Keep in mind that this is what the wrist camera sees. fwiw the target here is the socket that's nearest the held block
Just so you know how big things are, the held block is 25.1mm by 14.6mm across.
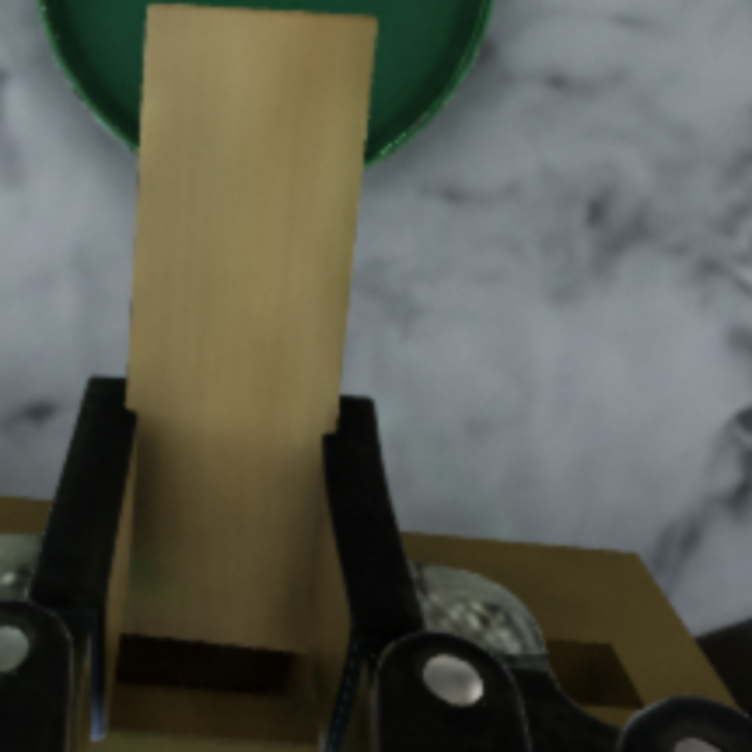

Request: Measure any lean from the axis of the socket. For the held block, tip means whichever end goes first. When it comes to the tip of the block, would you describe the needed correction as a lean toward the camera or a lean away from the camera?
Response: Away
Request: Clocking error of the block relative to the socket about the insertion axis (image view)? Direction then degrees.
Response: CW 7 deg
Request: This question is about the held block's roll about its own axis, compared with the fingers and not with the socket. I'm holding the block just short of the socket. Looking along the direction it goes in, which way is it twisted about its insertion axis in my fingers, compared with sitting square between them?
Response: Clockwise
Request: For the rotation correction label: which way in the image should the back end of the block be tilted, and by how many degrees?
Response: Right, 4°
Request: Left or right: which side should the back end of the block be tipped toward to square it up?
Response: Right
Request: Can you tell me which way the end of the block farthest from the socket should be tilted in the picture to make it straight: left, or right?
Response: Right
